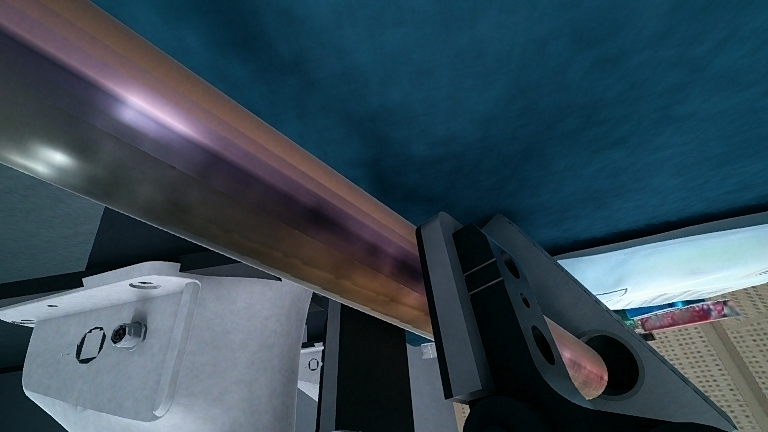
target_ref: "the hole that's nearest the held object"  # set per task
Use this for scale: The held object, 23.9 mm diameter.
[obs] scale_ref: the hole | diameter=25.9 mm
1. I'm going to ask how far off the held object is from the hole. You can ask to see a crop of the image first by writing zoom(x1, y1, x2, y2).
zoom(510, 262, 680, 432)
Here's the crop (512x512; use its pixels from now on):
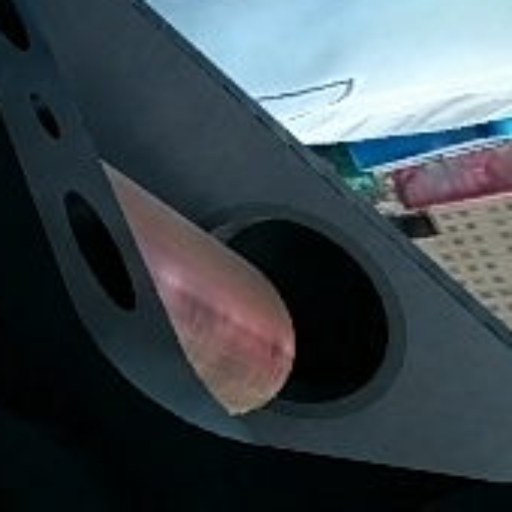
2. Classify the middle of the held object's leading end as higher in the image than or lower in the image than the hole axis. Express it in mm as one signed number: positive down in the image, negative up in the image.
3
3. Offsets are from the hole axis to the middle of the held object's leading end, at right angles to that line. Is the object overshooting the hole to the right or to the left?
left
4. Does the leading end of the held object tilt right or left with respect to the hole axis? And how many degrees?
Right, 5 degrees
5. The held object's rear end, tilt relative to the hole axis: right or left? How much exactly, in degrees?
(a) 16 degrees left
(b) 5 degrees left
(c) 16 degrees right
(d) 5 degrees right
b
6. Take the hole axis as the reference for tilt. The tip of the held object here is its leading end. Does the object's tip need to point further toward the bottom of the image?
No
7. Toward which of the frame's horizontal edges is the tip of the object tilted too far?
Toward the bottom edge
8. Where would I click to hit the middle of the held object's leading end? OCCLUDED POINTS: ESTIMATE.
(207, 328)
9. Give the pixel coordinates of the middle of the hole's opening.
(280, 306)
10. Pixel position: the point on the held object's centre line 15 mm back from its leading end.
(169, 307)
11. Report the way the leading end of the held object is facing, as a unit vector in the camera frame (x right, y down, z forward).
[0.70, 0.47, 0.54]
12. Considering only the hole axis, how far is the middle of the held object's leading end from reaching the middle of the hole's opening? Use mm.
Can't tell exactly from nearly end-on: about 0 to 11 mm. A side view would settle it.
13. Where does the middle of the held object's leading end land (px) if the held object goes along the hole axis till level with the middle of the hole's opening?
(217, 325)
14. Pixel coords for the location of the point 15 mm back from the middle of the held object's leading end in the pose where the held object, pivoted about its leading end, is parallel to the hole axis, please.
(184, 336)
